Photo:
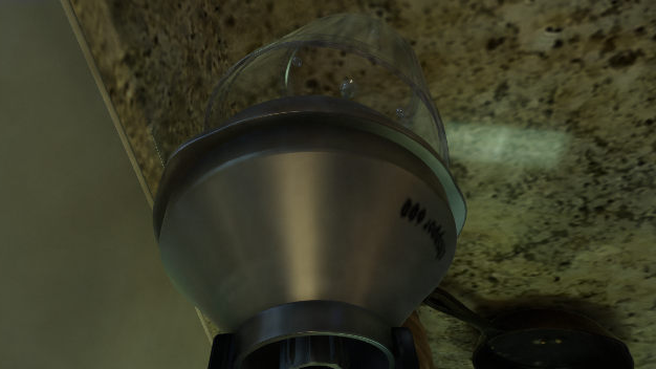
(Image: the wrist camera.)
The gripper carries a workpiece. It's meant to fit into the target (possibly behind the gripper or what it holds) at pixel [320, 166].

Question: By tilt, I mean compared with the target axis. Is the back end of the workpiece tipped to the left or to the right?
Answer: right
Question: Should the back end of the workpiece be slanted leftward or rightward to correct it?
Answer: It should be slanted leftward.
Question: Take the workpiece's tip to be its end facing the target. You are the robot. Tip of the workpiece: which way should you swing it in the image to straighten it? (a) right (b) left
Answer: a
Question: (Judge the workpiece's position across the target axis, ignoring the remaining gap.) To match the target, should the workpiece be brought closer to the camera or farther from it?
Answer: Closer
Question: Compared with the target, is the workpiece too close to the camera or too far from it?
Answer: Too far
